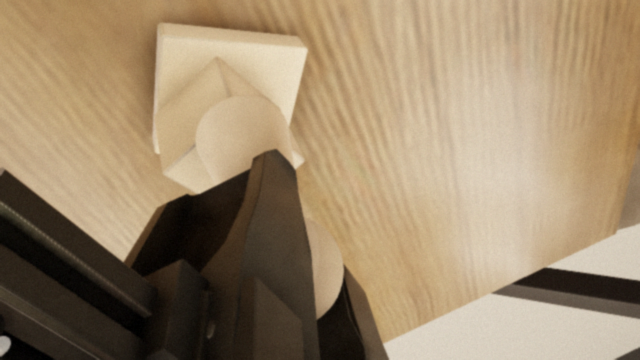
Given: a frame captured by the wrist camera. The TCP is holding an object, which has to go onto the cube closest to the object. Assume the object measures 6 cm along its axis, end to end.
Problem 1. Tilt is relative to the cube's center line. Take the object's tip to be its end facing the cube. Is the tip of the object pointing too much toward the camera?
No
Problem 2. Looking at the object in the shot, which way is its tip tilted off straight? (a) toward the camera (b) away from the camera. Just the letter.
b
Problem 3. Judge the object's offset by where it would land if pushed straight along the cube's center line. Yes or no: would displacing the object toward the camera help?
No
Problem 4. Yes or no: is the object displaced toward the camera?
Yes
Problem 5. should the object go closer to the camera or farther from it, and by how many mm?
farther from the camera, 15 mm
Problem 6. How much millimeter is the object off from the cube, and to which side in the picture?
4 mm to the right
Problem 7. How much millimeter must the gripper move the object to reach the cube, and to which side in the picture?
4 mm to the left
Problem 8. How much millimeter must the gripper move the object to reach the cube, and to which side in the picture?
4 mm to the left
